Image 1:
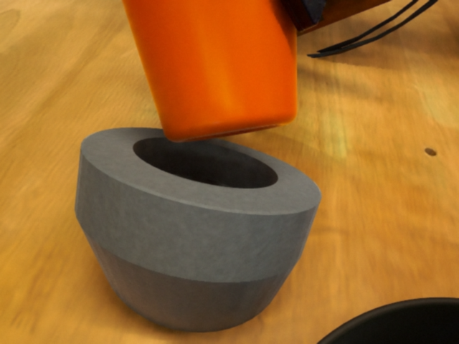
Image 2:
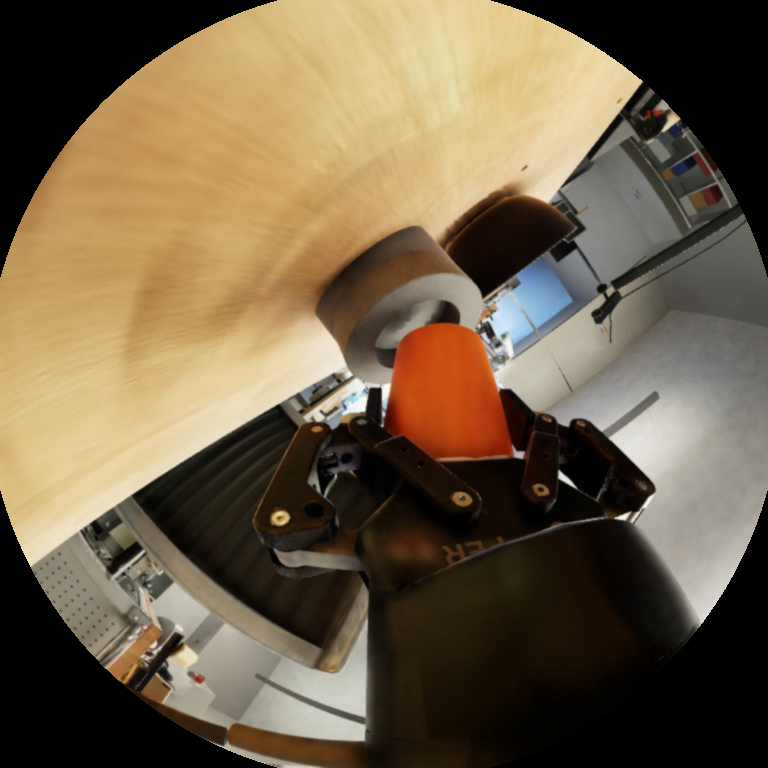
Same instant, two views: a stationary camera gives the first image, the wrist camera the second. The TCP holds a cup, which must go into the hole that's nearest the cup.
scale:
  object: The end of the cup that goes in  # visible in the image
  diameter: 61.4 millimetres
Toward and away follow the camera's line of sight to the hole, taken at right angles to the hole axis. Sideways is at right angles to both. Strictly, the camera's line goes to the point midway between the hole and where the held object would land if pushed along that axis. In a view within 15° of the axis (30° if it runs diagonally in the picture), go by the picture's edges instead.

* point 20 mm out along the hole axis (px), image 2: (433, 359)
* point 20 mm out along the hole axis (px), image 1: (217, 115)
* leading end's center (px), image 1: (231, 133)

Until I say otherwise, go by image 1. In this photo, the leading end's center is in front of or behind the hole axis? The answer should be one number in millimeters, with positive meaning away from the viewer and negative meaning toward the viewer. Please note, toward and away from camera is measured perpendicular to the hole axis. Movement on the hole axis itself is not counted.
-2.8
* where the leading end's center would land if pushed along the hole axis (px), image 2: (429, 331)

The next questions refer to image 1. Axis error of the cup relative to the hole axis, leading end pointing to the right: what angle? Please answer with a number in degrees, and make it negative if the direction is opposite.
23

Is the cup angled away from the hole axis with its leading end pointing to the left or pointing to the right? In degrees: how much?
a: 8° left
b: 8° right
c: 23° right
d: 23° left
c
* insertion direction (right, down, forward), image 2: [-0.39, -0.79, 0.47]
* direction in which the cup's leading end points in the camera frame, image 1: [0.16, 0.98, 0.08]
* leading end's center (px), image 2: (440, 346)

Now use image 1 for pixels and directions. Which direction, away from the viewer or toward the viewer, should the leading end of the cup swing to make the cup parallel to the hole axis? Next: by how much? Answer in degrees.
13° away
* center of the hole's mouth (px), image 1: (207, 158)
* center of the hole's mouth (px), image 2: (419, 337)
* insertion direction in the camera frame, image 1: [-0.23, 0.93, 0.29]
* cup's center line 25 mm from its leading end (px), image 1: (222, 75)
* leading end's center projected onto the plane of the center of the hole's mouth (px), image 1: (224, 164)
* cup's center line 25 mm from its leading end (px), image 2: (442, 381)

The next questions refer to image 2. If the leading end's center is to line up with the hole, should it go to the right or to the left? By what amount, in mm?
8.4 mm left

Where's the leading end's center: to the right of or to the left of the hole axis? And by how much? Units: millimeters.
8.4 mm right
